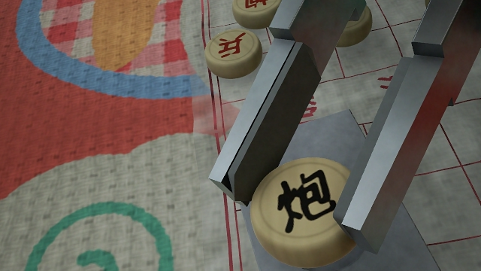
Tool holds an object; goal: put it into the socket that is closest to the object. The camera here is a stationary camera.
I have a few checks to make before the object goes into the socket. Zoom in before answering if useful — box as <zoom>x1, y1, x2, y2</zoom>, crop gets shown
<zoom>180, 51, 400, 271</zoom>
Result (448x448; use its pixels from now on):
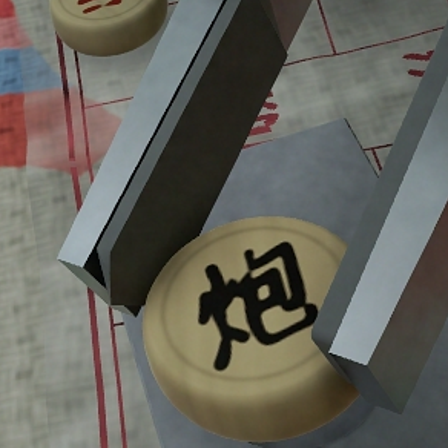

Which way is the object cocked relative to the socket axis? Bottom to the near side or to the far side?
Near side

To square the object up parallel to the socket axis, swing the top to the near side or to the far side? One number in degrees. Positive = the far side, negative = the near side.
-5

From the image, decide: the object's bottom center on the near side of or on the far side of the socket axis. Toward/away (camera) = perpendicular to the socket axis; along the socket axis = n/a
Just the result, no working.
Near side

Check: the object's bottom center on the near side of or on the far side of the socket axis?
Near side

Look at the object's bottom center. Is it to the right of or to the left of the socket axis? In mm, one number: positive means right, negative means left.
-2.2

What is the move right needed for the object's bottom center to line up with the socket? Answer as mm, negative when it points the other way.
2.2

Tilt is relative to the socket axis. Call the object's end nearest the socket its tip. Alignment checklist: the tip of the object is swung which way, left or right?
right

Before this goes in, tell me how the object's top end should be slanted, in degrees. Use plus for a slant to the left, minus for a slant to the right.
-7°

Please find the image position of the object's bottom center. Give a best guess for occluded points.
(269, 350)

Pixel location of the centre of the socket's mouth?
(287, 358)

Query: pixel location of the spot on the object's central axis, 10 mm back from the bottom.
(253, 303)

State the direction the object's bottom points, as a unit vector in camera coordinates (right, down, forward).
[0.29, 0.68, 0.67]

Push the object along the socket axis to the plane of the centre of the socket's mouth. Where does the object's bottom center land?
(282, 441)

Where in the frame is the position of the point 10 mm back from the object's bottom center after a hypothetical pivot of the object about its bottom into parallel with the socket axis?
(263, 308)
